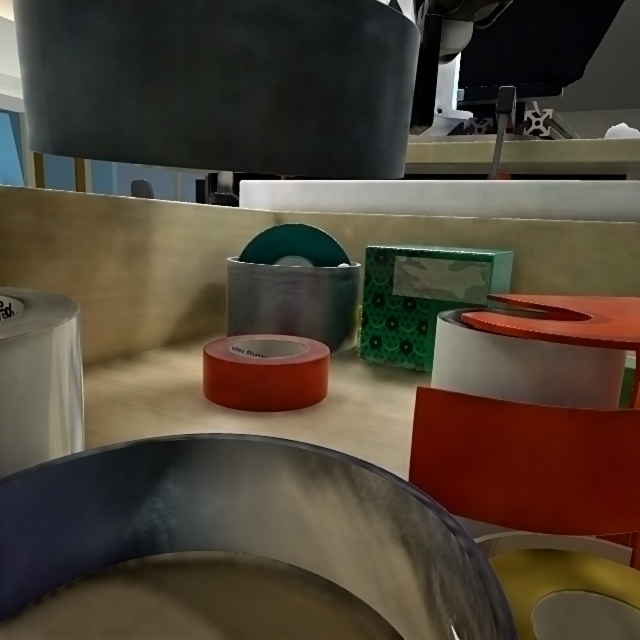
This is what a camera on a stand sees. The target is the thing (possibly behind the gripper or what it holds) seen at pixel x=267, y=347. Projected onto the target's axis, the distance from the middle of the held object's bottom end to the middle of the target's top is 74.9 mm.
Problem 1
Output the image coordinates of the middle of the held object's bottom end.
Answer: (229, 163)
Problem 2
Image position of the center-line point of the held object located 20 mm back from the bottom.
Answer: (230, 109)
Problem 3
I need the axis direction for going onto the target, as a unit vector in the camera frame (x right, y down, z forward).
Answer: [-0.04, 0.98, 0.20]
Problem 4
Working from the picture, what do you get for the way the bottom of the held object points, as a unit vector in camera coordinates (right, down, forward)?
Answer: [-0.08, 0.94, 0.32]
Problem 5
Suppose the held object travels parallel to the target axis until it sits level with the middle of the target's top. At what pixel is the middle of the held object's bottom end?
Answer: (228, 343)
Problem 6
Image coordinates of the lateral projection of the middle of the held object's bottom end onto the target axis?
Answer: (271, 163)
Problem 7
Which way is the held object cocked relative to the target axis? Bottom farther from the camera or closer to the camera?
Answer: Farther
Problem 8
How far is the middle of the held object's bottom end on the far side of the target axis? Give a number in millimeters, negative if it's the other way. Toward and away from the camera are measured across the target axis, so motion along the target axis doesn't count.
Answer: +6.3
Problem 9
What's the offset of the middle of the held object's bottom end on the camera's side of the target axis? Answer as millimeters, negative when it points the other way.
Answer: -6.3
